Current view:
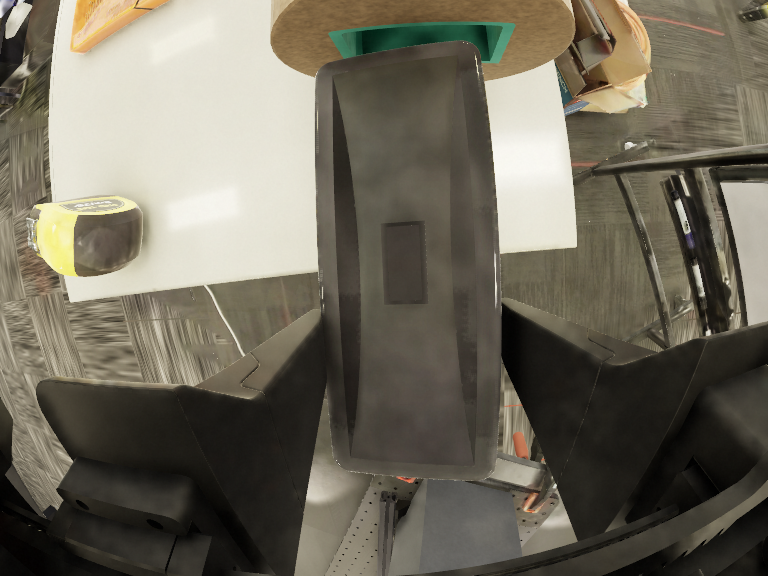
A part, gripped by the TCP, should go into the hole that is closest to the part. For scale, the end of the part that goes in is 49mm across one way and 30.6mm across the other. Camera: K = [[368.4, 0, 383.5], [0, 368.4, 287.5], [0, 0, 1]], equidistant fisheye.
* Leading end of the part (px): (404, 70)
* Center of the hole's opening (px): (423, 45)
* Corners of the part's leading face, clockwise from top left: (319, 61), (473, 36), (477, 84), (353, 99)
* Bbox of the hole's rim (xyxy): [340, 26, 506, 66]
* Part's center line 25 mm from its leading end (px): (409, 141)
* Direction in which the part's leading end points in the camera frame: [-0.05, -1.00, -0.06]
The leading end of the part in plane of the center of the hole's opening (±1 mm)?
No
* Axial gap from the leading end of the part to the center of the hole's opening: 11.1 mm
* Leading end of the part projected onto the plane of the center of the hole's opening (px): (402, 40)
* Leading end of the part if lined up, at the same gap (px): (426, 74)
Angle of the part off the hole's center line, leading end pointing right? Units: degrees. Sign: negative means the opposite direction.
-1
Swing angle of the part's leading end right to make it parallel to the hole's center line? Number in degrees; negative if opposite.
1
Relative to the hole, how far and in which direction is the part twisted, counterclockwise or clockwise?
It's twisted 8° counterclockwise.
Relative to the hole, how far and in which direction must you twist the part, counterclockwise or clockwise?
Twist it 8° clockwise.
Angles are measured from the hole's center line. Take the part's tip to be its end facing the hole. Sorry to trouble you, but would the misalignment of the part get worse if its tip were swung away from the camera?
Yes
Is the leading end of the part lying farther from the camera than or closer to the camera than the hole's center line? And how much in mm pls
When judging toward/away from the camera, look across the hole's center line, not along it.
5.0 mm closer
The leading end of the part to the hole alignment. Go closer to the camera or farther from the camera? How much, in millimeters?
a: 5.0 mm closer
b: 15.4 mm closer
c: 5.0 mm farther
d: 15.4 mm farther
c
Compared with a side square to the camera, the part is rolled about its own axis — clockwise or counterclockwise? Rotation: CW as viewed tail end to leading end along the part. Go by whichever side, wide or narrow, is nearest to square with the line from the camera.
Counterclockwise
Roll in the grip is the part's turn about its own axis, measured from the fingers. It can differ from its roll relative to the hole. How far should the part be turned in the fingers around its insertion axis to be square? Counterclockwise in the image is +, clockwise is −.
-17°
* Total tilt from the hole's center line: 10 degrees
